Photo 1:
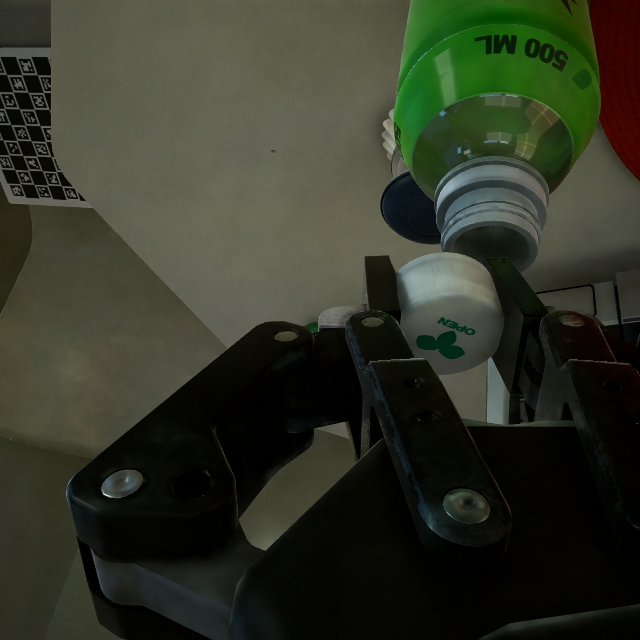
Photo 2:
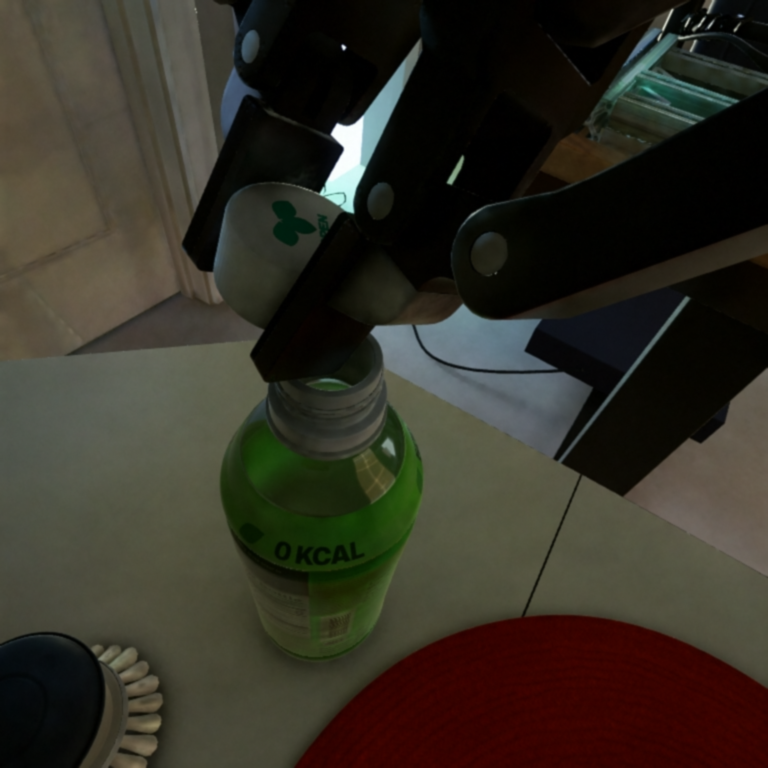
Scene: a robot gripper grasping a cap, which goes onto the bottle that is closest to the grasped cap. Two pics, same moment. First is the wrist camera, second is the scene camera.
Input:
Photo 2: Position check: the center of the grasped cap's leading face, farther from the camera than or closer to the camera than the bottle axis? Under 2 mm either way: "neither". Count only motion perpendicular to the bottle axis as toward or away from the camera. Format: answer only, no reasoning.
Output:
farther
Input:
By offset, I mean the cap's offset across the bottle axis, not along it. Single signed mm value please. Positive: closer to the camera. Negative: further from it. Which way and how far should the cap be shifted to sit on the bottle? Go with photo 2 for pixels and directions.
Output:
9
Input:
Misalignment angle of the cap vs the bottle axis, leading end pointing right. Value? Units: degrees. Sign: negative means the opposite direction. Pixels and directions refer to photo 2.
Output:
-16.9
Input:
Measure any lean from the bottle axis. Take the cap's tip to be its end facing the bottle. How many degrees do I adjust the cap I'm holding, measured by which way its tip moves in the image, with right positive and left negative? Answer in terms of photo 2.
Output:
16.9°
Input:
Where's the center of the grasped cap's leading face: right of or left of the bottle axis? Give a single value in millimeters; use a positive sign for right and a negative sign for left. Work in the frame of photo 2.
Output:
-11
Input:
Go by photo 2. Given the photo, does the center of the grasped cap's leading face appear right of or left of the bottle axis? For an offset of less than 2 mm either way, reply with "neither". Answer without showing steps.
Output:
left
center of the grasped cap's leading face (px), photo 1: [438, 294]
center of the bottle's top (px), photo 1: [489, 252]
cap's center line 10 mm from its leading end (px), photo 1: [443, 318]
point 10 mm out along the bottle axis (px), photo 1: [489, 281]
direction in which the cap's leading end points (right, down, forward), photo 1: [0.01, -0.67, 0.74]
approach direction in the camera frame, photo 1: [0.17, -0.82, 0.55]
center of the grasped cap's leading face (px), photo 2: [282, 288]
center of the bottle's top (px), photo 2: [330, 354]
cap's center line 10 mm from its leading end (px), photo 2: [294, 254]
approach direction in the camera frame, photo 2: [-0.11, 0.62, 0.78]
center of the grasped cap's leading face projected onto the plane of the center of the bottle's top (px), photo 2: [285, 328]
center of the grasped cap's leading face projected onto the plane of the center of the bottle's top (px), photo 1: [440, 259]
